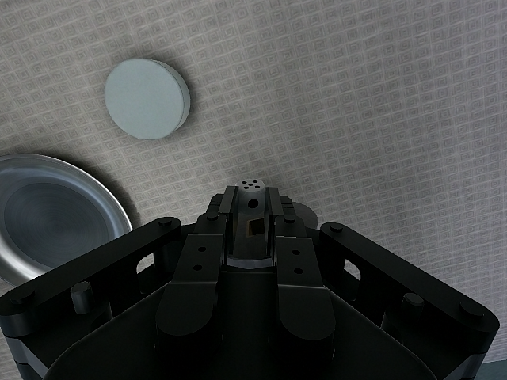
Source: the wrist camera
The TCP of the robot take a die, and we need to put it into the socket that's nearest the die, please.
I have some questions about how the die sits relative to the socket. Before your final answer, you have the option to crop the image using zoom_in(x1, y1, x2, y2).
zoom_in(200, 150, 300, 250)
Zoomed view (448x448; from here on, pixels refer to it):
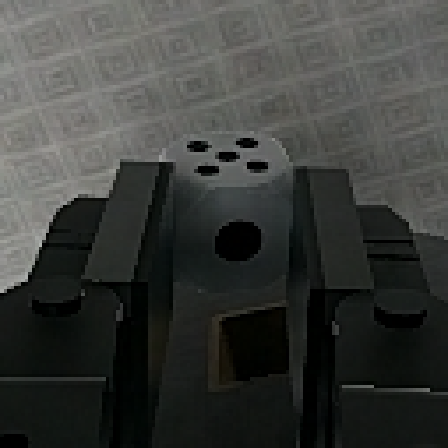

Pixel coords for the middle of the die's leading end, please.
(225, 262)

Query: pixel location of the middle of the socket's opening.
(284, 337)

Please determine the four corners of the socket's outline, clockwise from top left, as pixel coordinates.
(219, 318), (345, 292), (356, 357), (217, 385)

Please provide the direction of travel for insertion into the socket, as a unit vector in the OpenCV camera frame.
[0.23, 0.90, 0.37]

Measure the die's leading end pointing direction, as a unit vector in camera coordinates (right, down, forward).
[-0.02, 0.87, 0.49]

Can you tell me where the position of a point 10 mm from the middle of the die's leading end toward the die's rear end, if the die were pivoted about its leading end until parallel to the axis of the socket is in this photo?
(208, 196)

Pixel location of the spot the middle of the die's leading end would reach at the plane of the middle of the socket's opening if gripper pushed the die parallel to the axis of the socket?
(245, 337)

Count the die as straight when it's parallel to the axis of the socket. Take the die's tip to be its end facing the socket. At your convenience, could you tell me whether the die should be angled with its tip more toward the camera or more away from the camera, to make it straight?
Toward

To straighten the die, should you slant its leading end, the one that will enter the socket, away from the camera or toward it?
toward

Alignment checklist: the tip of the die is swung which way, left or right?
left

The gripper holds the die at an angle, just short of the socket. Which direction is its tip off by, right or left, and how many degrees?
Left, 14 degrees

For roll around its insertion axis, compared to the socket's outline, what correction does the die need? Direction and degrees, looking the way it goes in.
Clockwise 11°

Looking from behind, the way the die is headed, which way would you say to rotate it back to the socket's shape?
Clockwise.

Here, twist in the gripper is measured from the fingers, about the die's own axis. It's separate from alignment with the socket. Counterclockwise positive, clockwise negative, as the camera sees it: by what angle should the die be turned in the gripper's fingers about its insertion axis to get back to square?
-13°
